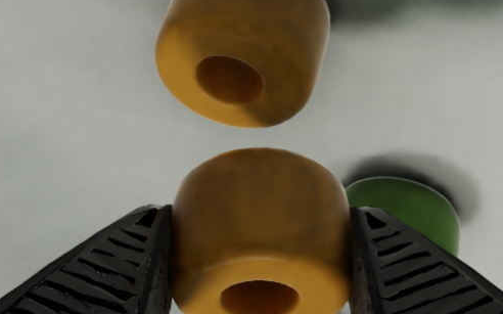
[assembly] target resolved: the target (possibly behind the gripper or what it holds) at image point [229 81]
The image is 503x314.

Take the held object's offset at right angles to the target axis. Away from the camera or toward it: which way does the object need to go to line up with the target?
toward
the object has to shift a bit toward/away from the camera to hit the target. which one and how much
toward, 5.1 mm
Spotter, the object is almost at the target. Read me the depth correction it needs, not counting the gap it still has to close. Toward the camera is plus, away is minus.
+5.1 mm
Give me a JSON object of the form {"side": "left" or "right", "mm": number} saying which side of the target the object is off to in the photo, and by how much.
{"side": "right", "mm": 10.6}
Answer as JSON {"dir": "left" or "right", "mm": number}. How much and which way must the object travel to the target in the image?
{"dir": "left", "mm": 10.6}
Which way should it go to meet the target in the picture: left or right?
Left
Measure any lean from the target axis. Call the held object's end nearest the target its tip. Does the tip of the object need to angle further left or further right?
Further right
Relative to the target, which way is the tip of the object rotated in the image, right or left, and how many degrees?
Left, 13.2 degrees
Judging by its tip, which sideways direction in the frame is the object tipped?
Left
